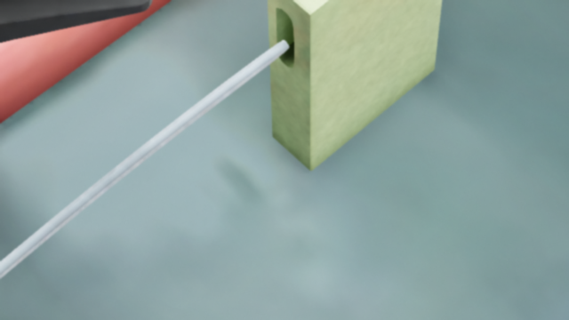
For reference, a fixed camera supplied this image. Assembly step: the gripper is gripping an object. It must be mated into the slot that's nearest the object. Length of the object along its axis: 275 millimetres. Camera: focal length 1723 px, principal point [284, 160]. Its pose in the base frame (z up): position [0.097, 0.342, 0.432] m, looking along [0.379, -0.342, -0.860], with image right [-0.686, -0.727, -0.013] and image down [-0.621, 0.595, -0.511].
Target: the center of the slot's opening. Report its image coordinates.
[285, 39]
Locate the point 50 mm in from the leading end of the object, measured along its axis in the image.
[141, 156]
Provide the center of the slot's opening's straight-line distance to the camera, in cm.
45.6 cm
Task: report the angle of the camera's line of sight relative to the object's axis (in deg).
67°
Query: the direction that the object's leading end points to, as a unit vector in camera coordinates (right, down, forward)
[0.73, -0.59, 0.35]
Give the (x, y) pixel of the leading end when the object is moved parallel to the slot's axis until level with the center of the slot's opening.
[291, 40]
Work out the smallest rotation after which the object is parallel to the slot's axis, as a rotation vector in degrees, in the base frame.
[-1, 0, 0]
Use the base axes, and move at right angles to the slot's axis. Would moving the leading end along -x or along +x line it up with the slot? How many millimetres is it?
+x, 2.5 mm
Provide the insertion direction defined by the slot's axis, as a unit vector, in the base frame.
[0.00, -1.00, 0.00]
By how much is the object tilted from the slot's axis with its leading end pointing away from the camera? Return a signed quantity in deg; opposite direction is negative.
1
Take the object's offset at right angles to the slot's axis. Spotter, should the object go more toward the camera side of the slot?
No
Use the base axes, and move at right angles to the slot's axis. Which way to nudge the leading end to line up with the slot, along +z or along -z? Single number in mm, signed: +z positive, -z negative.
-2.2
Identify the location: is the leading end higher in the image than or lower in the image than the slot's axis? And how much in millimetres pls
Lower, 1.2 mm
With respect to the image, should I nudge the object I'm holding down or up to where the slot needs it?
up
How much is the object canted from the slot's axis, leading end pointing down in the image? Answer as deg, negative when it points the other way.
0
